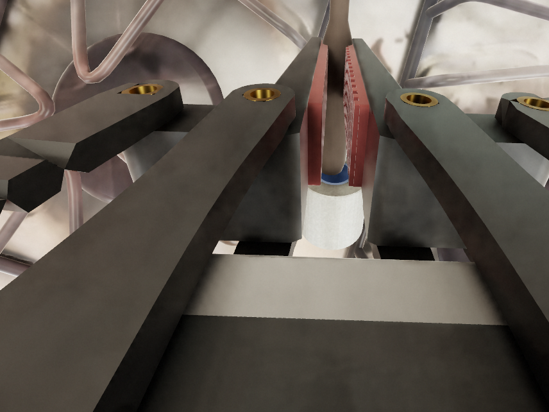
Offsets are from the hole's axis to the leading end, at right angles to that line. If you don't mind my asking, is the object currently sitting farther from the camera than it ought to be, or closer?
farther
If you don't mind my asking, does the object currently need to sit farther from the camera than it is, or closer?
closer
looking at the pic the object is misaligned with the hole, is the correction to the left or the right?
to the right
